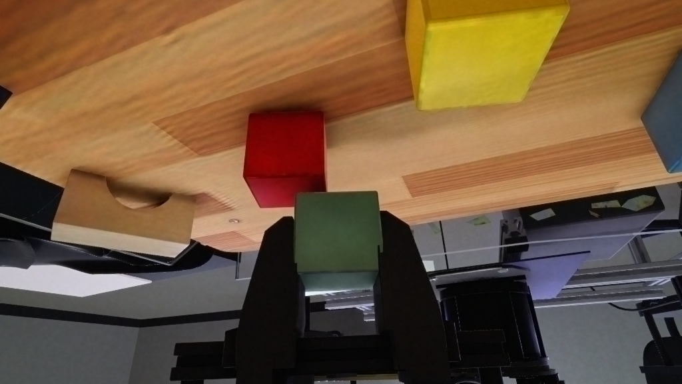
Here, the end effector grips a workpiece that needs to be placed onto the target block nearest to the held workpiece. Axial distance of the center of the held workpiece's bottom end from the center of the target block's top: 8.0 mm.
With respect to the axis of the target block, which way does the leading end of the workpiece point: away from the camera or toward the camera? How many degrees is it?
Away, 1°

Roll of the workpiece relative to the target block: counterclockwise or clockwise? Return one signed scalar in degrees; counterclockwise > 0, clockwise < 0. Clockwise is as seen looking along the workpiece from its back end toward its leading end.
-2

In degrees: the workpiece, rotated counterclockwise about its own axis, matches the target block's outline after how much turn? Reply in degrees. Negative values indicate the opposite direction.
2

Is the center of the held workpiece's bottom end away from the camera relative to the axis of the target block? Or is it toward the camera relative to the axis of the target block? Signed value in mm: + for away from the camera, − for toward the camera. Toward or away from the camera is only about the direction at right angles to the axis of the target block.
-4

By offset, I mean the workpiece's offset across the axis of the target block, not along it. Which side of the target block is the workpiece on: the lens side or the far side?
the lens side

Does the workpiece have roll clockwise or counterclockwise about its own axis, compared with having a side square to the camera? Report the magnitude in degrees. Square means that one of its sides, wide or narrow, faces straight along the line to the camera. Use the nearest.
Clockwise, 1°
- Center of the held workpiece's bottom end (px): [336, 208]
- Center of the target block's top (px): [288, 193]
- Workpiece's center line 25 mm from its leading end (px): [338, 273]
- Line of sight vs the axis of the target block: 64°
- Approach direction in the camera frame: [-0.03, -0.90, 0.44]
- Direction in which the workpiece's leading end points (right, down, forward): [-0.04, -0.89, 0.45]
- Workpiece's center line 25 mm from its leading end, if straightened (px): [337, 273]
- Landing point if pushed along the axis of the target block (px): [335, 189]
